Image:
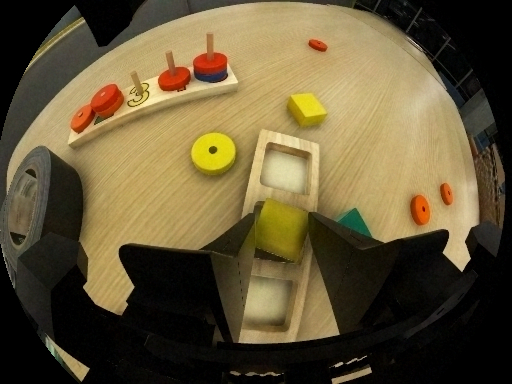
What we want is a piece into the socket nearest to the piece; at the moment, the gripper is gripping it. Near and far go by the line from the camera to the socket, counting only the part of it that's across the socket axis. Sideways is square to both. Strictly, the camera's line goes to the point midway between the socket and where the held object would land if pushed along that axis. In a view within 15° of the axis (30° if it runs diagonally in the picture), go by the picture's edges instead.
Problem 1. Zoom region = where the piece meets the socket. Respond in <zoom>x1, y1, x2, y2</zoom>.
<zoom>210, 190, 320, 300</zoom>
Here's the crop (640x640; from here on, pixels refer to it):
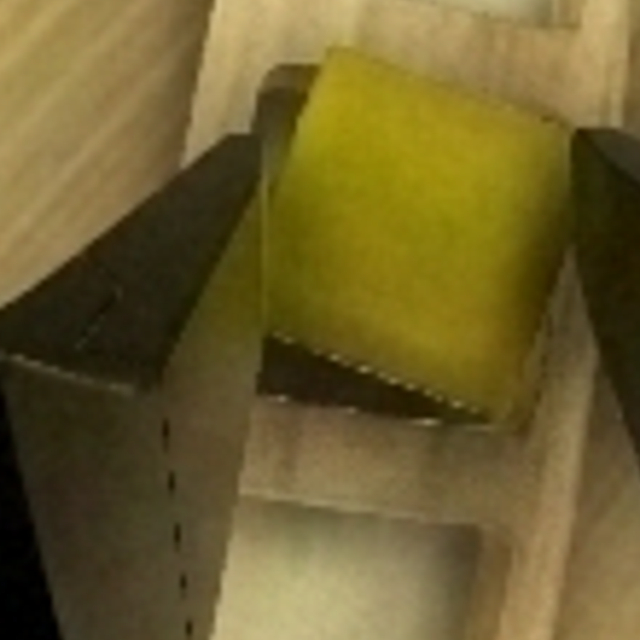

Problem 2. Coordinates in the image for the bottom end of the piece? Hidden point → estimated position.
(407, 238)

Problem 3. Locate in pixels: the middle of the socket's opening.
(400, 248)

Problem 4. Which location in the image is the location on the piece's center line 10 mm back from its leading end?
(417, 227)

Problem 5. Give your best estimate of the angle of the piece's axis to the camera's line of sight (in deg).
9.2°

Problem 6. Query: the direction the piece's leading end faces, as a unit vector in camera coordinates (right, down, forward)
[0.03, 0.33, 0.94]

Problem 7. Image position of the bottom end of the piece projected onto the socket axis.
(408, 245)

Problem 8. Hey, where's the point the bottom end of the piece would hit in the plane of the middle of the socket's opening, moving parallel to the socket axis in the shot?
(400, 242)

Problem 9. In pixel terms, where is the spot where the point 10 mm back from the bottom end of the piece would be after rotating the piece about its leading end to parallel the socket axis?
(431, 227)

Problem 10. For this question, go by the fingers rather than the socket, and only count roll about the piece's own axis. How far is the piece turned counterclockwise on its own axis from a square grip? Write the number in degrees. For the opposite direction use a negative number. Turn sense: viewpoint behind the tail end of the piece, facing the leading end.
-22.4

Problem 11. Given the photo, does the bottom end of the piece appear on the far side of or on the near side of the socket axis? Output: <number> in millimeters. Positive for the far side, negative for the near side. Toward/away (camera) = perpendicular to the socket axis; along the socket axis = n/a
+0.3

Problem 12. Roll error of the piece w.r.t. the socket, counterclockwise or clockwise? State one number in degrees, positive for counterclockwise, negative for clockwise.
-11.6

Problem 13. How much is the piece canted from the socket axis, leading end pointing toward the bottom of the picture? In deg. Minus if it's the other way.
+3.8
